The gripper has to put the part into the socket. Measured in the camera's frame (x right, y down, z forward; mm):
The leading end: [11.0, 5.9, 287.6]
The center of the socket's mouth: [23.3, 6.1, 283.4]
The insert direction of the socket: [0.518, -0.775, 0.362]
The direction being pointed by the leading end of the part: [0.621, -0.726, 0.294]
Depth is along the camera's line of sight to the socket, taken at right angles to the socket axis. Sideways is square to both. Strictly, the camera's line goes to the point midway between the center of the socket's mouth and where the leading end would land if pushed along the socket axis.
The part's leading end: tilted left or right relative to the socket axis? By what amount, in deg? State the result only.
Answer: 7 deg right
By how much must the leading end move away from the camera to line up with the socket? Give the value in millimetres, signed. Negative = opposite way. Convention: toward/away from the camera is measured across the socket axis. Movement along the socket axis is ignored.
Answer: -5.6
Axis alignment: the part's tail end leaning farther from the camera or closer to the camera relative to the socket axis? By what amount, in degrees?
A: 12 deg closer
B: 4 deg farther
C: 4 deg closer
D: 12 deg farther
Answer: B
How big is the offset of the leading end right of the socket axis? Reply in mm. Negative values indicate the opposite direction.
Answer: -10.7
